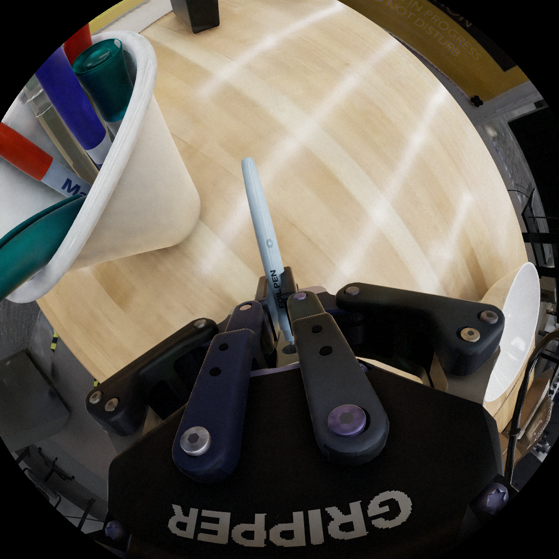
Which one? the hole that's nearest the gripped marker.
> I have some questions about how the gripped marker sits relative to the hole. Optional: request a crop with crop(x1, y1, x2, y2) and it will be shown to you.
crop(240, 260, 340, 360)
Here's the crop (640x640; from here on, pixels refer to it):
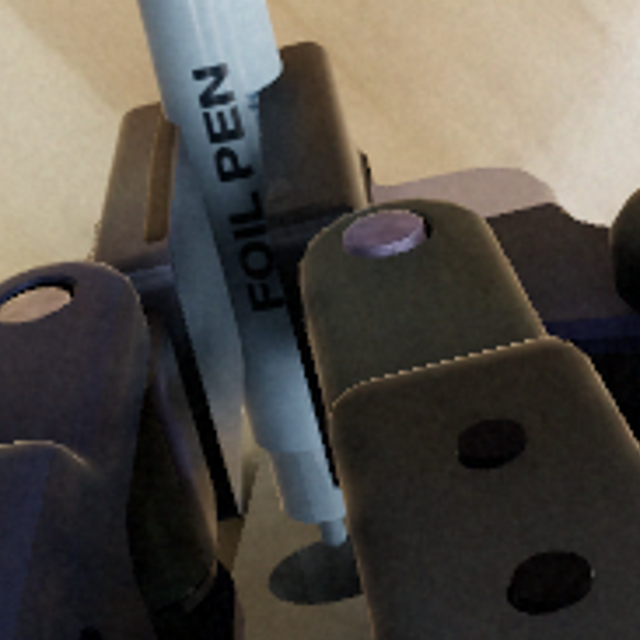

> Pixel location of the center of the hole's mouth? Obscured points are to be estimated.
[336, 567]

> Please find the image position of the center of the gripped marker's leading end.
[335, 544]

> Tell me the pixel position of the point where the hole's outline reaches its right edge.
[405, 549]

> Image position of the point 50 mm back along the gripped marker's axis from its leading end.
[217, 68]

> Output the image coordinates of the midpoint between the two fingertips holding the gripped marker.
[249, 180]

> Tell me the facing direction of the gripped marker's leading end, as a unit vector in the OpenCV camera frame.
[0.22, 0.92, 0.33]

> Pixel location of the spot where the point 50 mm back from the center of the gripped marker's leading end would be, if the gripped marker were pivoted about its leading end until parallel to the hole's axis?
[204, 51]

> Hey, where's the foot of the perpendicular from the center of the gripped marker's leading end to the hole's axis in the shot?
[326, 530]

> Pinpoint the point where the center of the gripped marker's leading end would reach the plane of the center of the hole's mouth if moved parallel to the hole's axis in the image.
[345, 581]

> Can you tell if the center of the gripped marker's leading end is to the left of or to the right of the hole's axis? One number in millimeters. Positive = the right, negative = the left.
0.5

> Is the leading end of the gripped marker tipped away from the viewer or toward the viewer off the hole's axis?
away

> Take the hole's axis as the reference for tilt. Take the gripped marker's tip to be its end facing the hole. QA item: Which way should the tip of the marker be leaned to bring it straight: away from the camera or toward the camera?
The tip should be leaned 10° toward the camera.

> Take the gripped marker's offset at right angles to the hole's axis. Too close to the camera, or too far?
Too close.

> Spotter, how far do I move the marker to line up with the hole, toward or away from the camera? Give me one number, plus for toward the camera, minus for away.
-3.6 mm

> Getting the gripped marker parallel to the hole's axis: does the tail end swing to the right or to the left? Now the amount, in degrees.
left, 1°

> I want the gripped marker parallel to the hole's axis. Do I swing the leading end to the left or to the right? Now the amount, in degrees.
right, 1°

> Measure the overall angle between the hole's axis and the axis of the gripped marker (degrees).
10°
